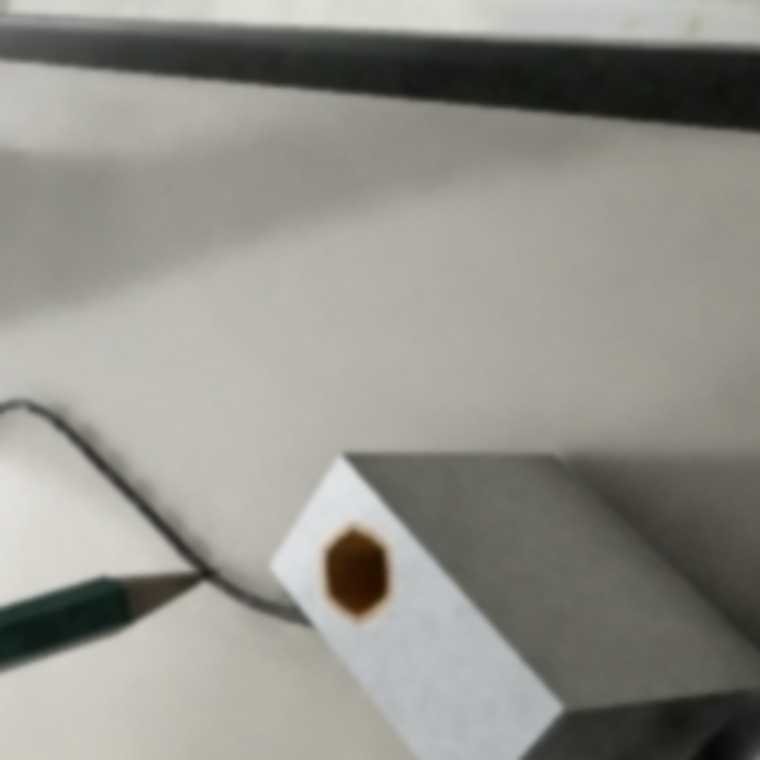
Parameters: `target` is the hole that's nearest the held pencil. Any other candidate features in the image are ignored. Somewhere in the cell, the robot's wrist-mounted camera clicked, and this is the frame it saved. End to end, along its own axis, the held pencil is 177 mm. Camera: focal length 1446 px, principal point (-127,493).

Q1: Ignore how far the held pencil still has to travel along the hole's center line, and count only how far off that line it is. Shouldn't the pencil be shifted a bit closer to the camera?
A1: No
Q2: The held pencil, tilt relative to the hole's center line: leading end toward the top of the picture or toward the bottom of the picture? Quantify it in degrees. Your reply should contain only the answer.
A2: 11 deg up
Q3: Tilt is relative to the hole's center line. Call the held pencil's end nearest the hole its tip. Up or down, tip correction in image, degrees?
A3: Down 11°
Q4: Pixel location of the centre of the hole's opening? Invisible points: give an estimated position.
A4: (355,572)
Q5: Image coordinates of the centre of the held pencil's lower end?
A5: (220,570)
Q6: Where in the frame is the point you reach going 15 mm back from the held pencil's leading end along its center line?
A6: (131,598)
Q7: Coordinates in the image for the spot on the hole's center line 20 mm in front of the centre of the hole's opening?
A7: (249,578)
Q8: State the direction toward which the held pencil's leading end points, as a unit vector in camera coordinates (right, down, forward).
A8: [0.84, -0.20, 0.50]
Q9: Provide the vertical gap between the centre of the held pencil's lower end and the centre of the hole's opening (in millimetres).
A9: 32
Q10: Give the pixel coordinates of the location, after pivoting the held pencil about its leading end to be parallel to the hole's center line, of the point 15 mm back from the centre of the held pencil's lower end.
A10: (125,574)
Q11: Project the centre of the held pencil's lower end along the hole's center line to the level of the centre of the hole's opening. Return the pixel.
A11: (400,561)
